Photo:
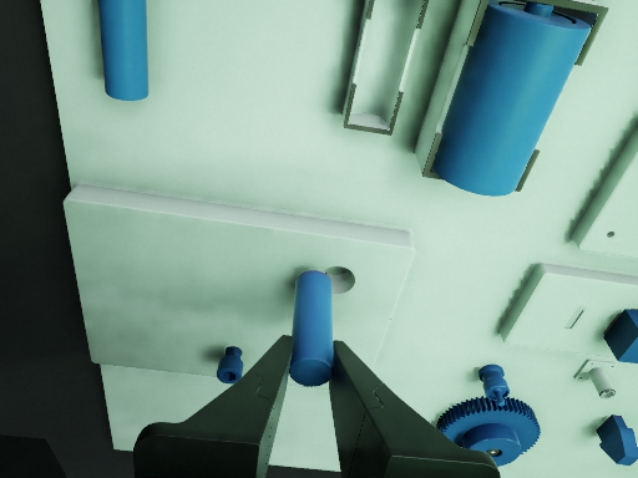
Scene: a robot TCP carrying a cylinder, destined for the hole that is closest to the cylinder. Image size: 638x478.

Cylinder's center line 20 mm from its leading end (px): (312, 315)
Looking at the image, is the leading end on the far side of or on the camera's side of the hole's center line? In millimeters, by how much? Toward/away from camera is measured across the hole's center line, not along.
4.8 mm to the camera's side
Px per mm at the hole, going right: 2.2
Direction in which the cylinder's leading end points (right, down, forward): [0.01, -0.58, 0.82]
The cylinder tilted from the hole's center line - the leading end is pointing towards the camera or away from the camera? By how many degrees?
1.3 degrees away
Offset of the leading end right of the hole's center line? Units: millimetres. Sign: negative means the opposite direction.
-10.3
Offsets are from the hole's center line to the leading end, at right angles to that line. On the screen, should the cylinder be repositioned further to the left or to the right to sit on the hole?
It should be repositioned further to the right.
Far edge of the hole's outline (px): (336, 294)
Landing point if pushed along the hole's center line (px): (314, 272)
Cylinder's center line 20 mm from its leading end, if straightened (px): (312, 316)
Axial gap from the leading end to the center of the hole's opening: 7.4 mm
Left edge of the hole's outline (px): (318, 280)
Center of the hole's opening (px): (336, 280)
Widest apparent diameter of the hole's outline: 37 px
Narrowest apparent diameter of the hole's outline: 27 px
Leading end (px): (313, 283)
